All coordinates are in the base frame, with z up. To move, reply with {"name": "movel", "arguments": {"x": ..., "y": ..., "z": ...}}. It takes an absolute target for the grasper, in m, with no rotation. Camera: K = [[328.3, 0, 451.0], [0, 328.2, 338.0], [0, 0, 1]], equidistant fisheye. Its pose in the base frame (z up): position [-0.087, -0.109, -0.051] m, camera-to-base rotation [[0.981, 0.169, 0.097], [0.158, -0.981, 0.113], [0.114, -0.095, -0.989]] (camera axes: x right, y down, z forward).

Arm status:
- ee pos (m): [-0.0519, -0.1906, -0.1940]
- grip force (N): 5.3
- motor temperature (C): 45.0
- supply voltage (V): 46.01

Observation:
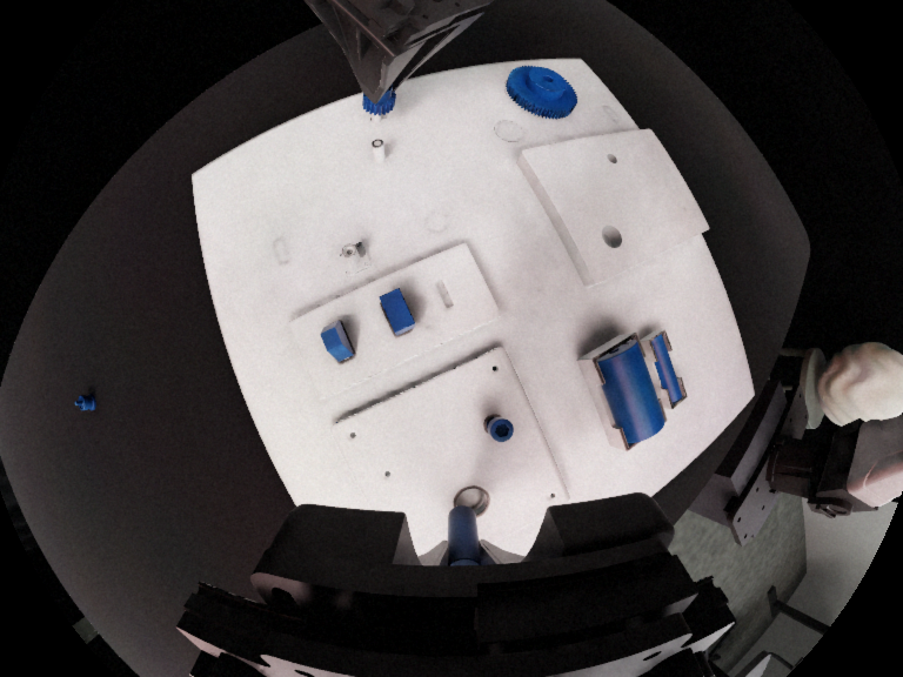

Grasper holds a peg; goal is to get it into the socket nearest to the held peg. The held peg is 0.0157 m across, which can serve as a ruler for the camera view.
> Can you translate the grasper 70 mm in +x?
{"name": "movel", "arguments": {"x": 0.0181, "y": -0.1906, "z": -0.1940}}
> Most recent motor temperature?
45.0 C
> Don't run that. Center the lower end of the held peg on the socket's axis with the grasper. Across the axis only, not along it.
{"name": "movel", "arguments": {"x": -0.0453, "y": -0.1851, "z": -0.1940}}
